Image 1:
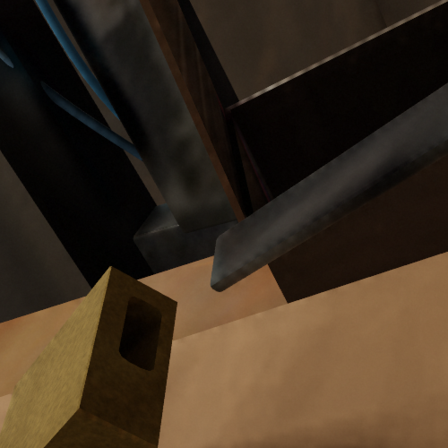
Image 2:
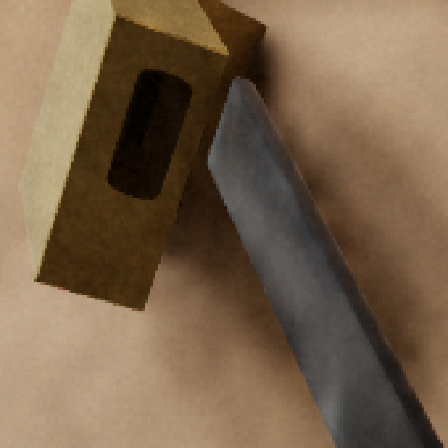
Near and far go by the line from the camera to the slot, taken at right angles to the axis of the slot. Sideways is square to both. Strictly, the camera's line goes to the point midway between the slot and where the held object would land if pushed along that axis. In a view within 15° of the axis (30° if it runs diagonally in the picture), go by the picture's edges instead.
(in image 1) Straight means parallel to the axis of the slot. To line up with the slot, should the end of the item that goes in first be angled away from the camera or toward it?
toward

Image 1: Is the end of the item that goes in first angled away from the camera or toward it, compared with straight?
away

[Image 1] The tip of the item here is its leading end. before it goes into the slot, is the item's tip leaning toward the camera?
no

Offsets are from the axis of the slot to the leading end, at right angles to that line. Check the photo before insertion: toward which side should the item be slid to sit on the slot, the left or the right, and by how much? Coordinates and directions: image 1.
The left, 2.2 mm

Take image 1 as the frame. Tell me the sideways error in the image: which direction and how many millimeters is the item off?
Right, 2.2 mm

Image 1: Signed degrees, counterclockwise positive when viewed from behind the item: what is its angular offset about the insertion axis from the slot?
+4.4

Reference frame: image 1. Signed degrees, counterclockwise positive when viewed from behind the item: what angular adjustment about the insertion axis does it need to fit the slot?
-4.4

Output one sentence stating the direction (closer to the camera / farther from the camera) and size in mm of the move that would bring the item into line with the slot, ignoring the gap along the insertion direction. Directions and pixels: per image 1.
Move it 10.4 mm closer to the camera.

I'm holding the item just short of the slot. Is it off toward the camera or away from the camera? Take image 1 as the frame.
It's off away from the camera.

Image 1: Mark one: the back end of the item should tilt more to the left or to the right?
left

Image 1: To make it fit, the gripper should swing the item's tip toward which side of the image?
Right
